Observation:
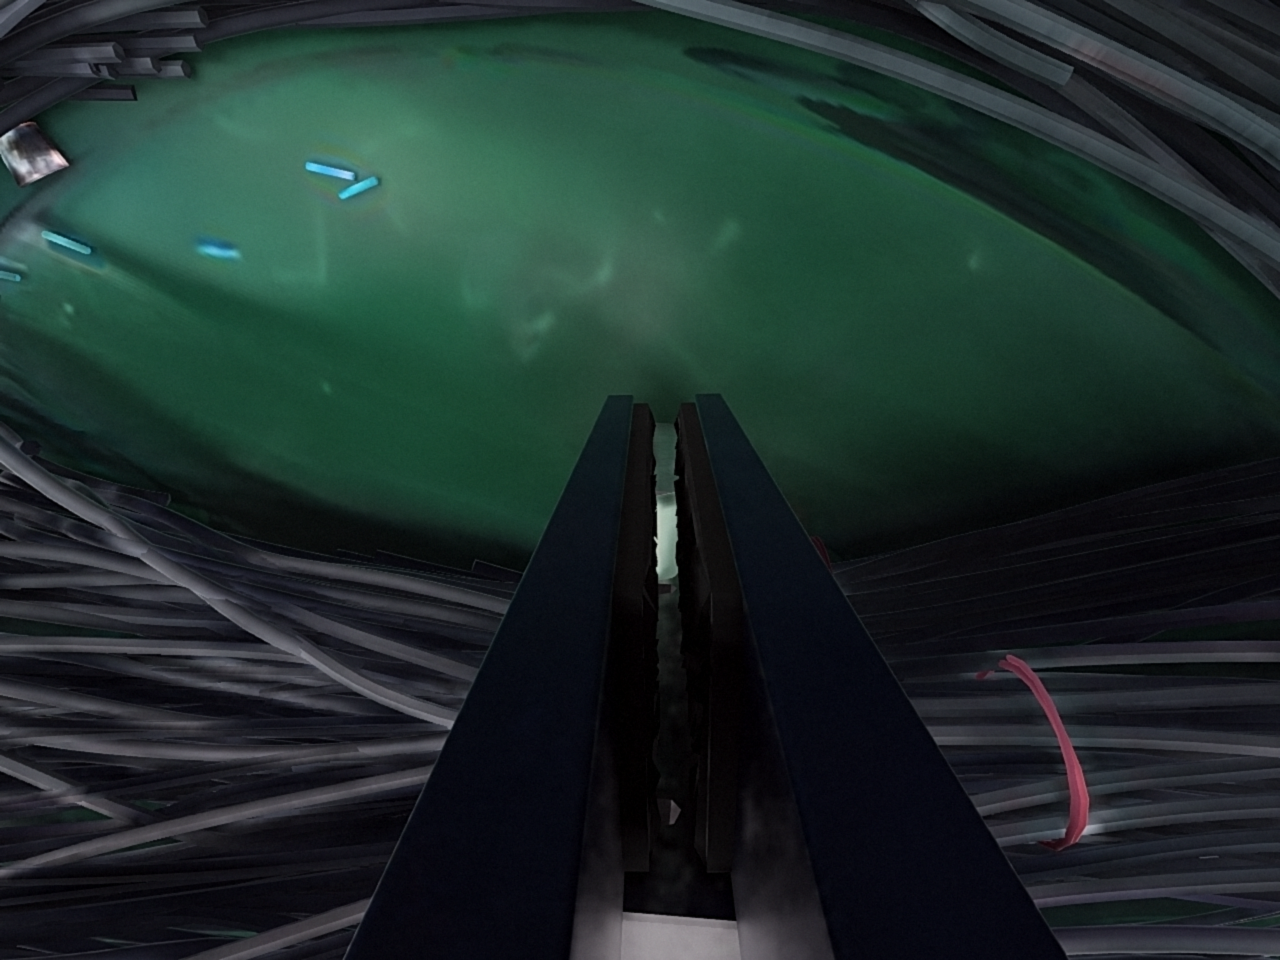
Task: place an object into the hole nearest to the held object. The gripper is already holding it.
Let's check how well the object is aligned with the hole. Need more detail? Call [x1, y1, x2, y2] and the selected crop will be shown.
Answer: [590, 430, 770, 610]
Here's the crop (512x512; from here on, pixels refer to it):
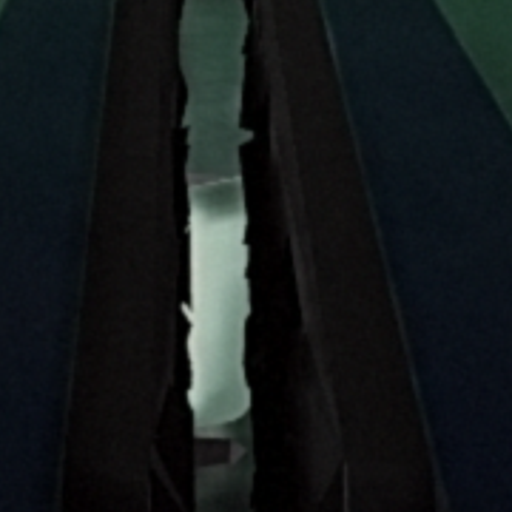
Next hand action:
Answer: Tilt the object's rear end 3.2° to the right, pivoting on its leading end. Move the object 0.6 mm to the left and 2.0 mm nearer to the camera. Then guide it straight in.
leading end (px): (212, 432)
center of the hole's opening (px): (198, 451)
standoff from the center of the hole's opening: 0.1 mm
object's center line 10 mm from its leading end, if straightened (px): (224, 257)
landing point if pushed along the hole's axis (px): (211, 433)
